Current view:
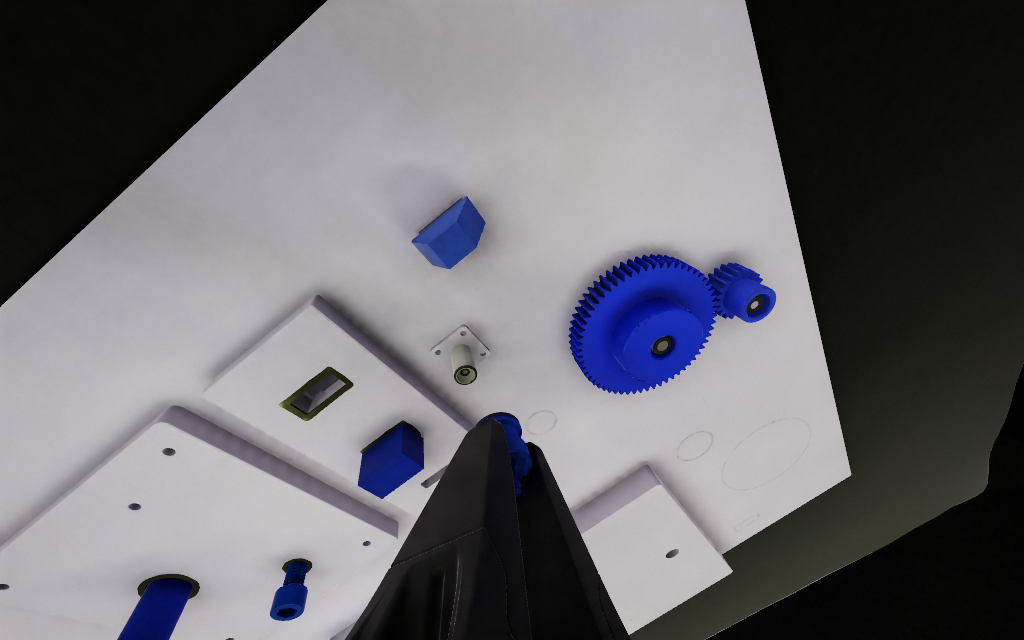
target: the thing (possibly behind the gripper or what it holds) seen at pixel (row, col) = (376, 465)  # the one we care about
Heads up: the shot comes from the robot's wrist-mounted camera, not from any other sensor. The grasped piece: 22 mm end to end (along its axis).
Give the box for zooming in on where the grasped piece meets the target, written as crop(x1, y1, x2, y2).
crop(410, 330, 610, 530)
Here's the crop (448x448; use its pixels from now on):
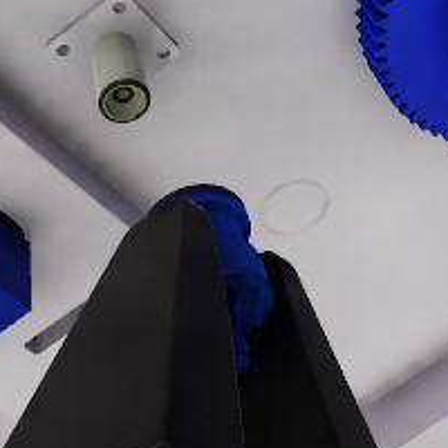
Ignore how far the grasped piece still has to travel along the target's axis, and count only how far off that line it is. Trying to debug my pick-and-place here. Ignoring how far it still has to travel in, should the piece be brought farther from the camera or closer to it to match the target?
Closer
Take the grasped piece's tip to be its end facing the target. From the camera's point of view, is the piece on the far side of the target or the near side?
The far side
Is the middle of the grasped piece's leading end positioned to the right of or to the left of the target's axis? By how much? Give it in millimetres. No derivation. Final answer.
Right, 5.7 mm
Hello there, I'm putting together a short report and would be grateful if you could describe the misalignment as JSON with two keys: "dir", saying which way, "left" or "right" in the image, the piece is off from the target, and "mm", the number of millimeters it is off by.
{"dir": "right", "mm": 5.7}
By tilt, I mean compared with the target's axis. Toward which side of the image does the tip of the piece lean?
Left
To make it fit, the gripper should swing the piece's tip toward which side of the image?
Right
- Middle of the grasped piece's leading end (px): (193, 222)
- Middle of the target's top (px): (124, 103)
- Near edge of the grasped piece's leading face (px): (185, 183)
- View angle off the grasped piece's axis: 46 deg
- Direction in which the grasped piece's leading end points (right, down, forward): [-0.25, -0.46, 0.85]
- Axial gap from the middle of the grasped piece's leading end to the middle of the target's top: 25.6 mm
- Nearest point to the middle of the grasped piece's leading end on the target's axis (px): (148, 217)
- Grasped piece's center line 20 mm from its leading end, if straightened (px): (227, 347)
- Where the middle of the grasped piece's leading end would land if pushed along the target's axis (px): (163, 109)
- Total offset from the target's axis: 6.4 mm
